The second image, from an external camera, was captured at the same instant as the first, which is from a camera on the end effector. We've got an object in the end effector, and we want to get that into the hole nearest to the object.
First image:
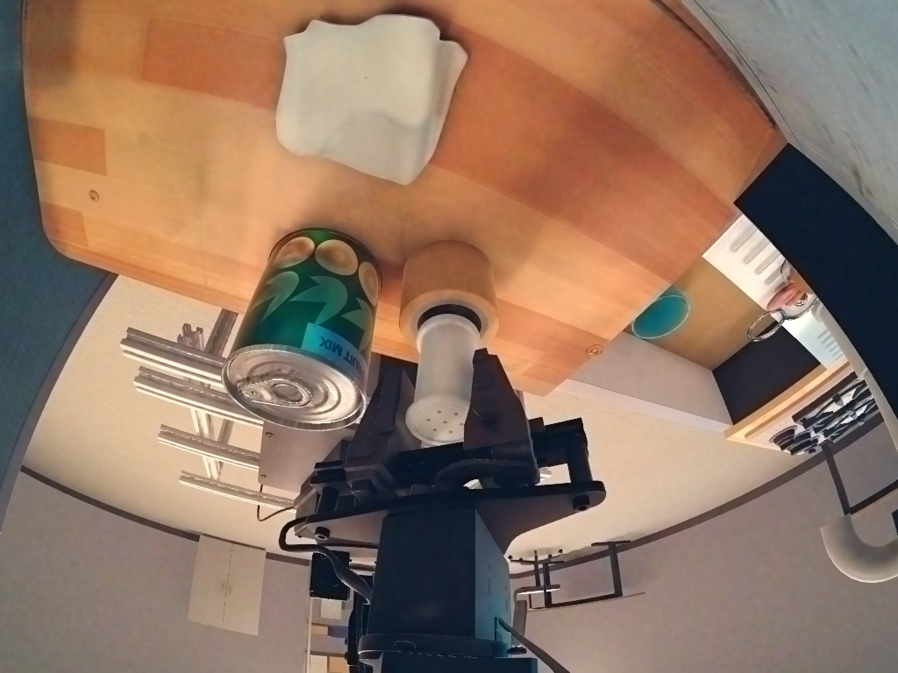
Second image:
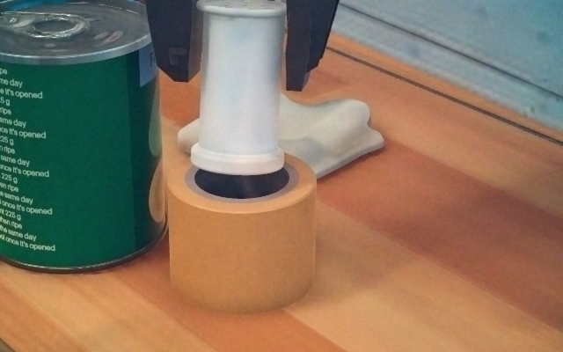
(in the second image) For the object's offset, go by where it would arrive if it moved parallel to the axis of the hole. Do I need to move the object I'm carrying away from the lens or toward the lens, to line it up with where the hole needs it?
I need to move it away from the lens.
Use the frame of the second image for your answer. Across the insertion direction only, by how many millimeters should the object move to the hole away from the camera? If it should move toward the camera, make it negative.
+1.8 mm
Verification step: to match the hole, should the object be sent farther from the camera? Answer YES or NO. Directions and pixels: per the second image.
YES
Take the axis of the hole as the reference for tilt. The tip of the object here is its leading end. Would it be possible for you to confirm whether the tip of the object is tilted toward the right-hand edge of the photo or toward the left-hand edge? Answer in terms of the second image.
It is tilted toward the left-hand edge.
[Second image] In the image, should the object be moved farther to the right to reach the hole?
Yes
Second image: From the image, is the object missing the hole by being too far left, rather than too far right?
Yes
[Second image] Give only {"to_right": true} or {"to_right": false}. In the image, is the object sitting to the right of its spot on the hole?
{"to_right": false}
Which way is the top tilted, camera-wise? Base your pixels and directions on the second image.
Away from the camera.
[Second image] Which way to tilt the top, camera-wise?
Toward the camera.
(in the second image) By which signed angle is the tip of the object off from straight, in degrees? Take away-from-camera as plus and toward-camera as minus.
-11°
